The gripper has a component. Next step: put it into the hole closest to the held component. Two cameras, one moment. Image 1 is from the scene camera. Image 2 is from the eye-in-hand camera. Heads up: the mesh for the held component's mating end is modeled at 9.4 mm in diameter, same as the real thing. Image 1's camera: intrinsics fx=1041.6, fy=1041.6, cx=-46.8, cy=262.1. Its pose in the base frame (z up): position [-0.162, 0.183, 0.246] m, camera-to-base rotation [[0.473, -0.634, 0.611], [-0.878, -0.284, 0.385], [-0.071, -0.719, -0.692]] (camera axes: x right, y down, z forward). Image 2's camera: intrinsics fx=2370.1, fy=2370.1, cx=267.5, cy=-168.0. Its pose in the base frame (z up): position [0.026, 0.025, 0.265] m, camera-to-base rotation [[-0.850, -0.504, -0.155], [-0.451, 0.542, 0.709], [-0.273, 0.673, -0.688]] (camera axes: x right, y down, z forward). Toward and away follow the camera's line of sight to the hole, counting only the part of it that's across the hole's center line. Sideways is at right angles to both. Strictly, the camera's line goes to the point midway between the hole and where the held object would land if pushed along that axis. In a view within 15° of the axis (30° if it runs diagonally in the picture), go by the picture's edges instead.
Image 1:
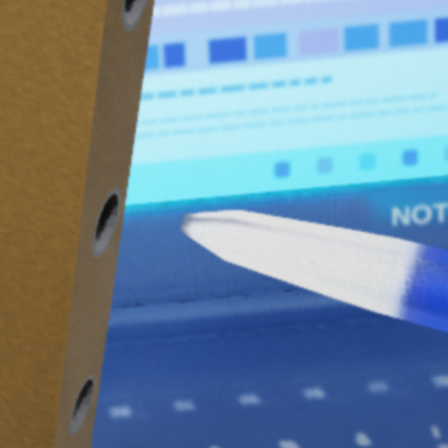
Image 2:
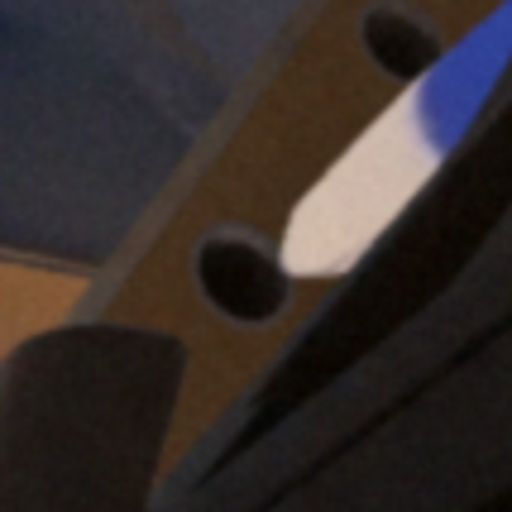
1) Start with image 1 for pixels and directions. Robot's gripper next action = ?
Tilt the component's back end 2° to the far side, pivoting on its leading end. Move the component 3.5 mm toward the bottom of the picture and 3.9 mm to the far side. Then guide it straight in.
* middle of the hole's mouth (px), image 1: (106, 222)
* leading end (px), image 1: (183, 222)
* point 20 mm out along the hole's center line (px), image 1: (219, 255)
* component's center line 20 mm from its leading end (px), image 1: (306, 254)
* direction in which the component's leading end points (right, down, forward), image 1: [-0.87, -0.27, 0.42]
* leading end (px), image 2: (291, 263)
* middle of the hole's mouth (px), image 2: (243, 274)
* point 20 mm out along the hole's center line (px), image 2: (331, 193)
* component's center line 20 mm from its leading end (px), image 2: (388, 185)
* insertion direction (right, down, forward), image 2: [-0.45, 0.54, 0.71]
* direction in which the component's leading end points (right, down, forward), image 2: [-0.45, 0.51, 0.73]
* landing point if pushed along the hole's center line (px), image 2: (232, 316)
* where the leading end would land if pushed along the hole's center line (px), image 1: (106, 201)
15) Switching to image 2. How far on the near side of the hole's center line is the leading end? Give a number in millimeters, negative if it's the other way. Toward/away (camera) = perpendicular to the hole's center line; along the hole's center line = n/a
4.6
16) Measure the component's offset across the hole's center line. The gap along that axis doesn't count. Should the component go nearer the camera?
No
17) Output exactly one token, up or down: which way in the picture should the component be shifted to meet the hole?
up
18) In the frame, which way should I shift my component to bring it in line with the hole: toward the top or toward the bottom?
top
